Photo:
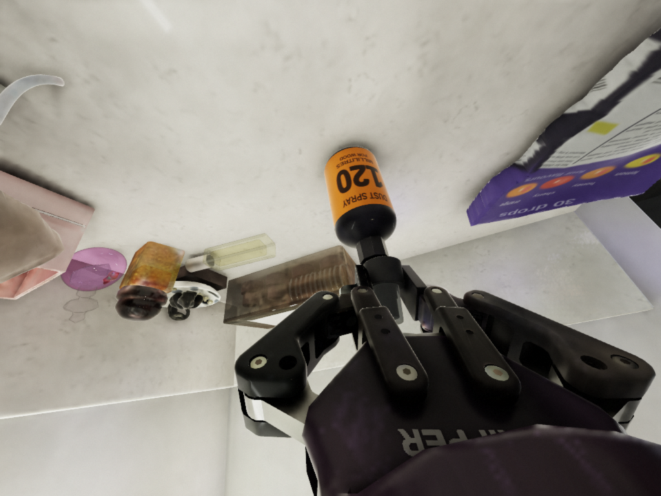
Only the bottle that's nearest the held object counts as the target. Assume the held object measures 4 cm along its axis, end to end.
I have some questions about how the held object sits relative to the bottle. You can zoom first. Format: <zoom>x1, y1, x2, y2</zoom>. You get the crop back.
<zoom>320, 250, 420, 350</zoom>
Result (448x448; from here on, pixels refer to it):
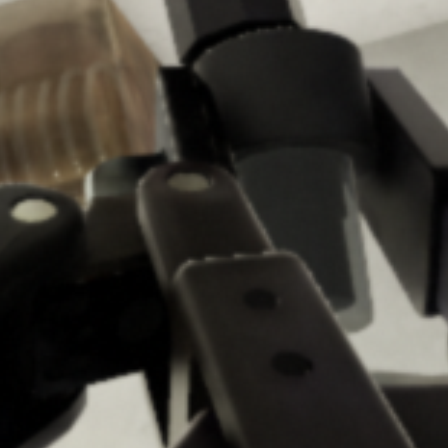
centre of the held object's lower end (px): [275, 64]
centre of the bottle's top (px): [243, 49]
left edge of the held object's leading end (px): [192, 76]
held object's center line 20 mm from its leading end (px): [293, 187]
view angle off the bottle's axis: 67 deg
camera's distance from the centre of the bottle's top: 16.7 cm
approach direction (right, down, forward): [-0.15, -0.86, 0.48]
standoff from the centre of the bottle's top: 3.0 mm
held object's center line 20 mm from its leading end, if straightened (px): [310, 186]
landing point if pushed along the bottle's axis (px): [270, 47]
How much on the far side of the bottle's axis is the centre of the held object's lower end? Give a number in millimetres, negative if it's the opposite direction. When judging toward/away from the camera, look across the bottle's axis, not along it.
1.8
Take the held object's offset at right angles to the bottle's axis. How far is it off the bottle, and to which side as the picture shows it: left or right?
4.1 mm to the right
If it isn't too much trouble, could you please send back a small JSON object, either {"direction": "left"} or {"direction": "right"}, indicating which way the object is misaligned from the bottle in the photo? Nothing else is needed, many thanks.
{"direction": "right"}
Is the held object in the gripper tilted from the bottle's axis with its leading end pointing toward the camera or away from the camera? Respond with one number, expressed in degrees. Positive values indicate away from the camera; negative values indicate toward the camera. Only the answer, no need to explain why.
3
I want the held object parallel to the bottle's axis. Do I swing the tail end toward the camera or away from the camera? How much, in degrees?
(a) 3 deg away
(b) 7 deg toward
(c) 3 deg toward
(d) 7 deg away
a
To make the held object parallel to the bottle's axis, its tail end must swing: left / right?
right
